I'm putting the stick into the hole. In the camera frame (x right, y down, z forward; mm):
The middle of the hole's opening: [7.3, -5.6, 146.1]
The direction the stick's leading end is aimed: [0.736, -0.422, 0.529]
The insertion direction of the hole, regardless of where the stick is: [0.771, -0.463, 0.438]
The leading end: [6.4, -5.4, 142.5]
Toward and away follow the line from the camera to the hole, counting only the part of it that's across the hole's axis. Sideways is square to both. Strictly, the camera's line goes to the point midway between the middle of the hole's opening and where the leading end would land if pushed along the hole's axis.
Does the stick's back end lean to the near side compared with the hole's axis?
yes

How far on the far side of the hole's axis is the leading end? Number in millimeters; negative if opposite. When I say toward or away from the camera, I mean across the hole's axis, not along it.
-3

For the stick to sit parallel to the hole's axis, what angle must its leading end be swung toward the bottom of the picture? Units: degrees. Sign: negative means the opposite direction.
-1
